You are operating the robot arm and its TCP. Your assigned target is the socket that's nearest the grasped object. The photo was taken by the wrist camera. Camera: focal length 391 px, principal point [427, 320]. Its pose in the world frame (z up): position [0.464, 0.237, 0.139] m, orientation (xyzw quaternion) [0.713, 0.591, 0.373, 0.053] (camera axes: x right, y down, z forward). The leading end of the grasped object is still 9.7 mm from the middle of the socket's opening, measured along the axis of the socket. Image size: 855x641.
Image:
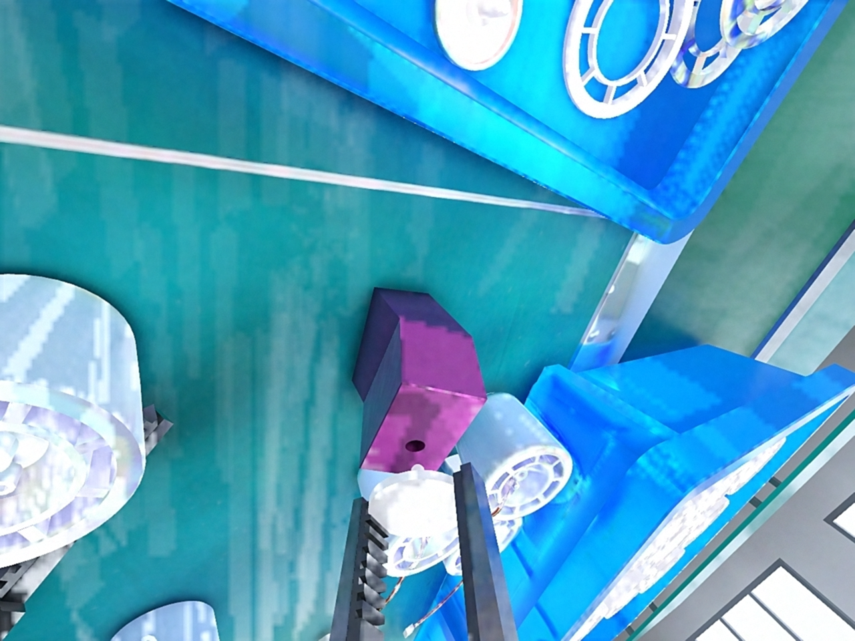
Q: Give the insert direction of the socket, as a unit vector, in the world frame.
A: [-0.04, 0.40, -0.91]
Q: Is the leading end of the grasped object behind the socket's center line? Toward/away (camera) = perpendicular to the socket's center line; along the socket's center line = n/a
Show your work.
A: Leading end at [417, 467], socket at [415, 446]
Gap along the axis ≈ 9.7 mm
Pushed straight in, it lands at [416, 443]
Its miss has a component of 3.0 px toward the viewer
Scale that way ≈ 1.55 px/mm
Offset = 3.0 / 1.55 = 1.9 mm
Answer: no
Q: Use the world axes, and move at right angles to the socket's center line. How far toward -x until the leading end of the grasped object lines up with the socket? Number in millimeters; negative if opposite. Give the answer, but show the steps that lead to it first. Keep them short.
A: Move to the right ≈ -0.4 mm, along [0.01, 0.91, 0.40]
Move away from the viewer ≈ 1.9 mm, along [1.00, 0.01, -0.04]
x: -0.4 × 0.01 + 1.9 × 1.0 = 1.9 mm
Answer: -1.9
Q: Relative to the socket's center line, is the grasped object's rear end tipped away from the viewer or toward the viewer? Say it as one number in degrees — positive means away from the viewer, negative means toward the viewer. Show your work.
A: Leading end at [417, 467]
10 mm back along its center line: [418, 492]
If it were straight, that would be at [419, 494]
The difference has a component of 1.5 px toward the viewer
At about 1.5 px/mm, that's 1.5 / 1.5 = 1.0 mm
Its rear end leans asin(1.0 / 10) = 6° that way, so its leading end points away from the viewer
Answer: -6
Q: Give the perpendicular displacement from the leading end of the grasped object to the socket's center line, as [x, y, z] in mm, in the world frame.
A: [1.9, -0.4, -0.3]
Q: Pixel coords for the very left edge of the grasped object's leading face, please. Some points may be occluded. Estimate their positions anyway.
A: [411, 467]
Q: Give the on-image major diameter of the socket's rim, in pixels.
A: 20 px
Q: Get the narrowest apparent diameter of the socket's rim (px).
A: 12 px
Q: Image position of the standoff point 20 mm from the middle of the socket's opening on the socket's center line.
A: [418, 498]
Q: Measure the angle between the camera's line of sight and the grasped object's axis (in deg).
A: 54°
